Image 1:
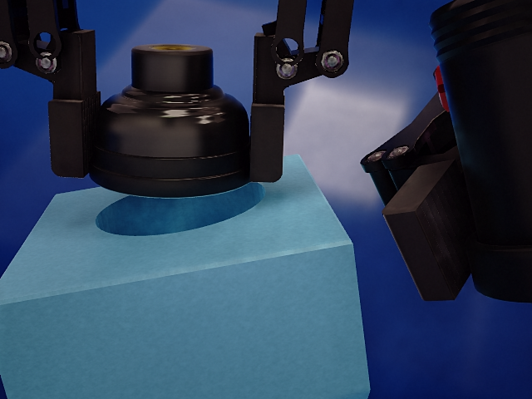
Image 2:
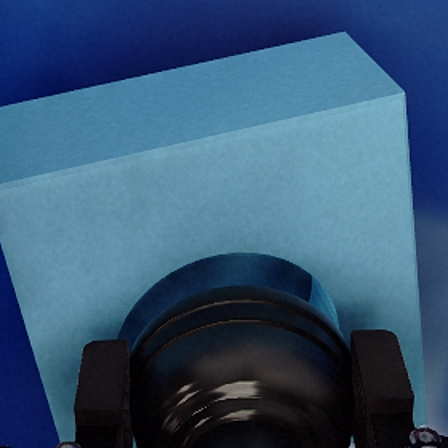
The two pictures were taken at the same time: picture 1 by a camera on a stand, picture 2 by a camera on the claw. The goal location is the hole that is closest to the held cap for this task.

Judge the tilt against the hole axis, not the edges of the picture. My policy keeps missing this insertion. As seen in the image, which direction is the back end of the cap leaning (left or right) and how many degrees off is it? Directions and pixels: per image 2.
Left, 10 degrees
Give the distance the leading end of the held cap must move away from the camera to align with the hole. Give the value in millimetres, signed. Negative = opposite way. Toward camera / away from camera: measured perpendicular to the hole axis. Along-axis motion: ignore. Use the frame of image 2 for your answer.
-0.2
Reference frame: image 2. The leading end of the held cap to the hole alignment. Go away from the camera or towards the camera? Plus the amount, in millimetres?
towards, 0.2 mm
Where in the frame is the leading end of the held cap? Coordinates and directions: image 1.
[174, 174]
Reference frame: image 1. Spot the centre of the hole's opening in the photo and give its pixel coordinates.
[181, 203]
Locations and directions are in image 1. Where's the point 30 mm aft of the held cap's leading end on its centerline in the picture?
[172, 52]
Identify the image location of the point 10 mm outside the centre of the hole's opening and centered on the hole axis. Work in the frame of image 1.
[173, 166]
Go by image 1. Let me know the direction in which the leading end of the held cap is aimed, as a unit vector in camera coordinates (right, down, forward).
[-0.03, 0.95, 0.30]
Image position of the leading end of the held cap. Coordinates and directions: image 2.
[239, 378]
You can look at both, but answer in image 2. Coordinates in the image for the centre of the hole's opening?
[228, 351]
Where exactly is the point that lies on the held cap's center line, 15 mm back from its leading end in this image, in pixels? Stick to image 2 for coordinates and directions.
[243, 435]
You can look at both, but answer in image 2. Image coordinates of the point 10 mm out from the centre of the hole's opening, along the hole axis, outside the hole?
[240, 385]
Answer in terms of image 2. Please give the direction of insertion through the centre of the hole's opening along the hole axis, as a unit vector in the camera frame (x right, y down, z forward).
[-0.19, -0.43, 0.88]
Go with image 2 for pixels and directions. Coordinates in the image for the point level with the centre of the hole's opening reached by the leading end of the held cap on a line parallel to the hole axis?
[230, 352]
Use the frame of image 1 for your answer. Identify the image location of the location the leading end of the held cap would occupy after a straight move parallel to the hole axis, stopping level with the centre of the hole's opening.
[179, 203]
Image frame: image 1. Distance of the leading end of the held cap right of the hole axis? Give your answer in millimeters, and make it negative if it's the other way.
-0.3
